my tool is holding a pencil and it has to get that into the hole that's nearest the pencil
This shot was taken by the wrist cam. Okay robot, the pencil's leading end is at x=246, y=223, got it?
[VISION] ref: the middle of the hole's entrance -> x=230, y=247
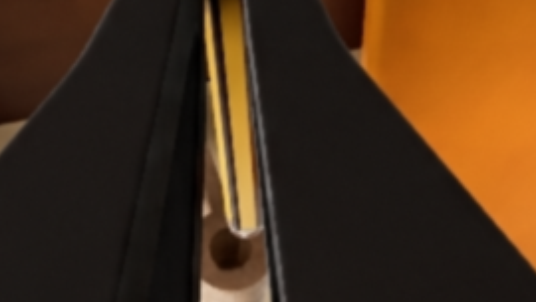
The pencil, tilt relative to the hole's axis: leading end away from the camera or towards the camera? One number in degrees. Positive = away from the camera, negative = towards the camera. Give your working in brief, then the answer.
If it were straight, the pencil would be seen about 31° from end-on
It's seen about 26° from end-on
Its rear end leans 31 - 26 = 5° towards the camera, so its leading end points away from the camera
Answer: 5
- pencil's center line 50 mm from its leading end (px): x=231, y=47
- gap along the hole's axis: 8.6 mm
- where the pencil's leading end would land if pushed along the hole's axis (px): x=242, y=249
